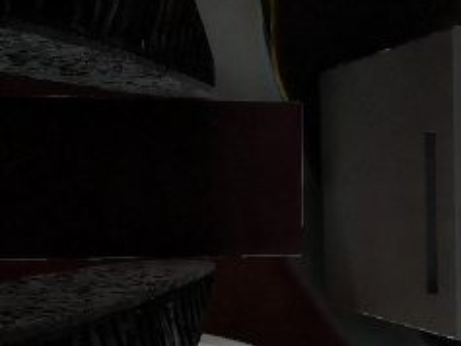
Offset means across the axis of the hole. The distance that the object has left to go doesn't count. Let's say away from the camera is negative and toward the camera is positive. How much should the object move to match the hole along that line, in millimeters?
+2.9 mm
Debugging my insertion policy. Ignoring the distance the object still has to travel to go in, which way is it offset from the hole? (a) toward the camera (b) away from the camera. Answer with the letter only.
b
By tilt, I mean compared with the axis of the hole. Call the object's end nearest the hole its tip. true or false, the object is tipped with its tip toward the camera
true
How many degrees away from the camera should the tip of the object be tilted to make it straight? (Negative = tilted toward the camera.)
8°
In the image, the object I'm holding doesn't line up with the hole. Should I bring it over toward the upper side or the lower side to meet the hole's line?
lower
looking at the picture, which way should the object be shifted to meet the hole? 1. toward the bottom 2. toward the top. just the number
1
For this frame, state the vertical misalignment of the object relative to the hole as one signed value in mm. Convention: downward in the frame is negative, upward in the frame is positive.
+6.0 mm
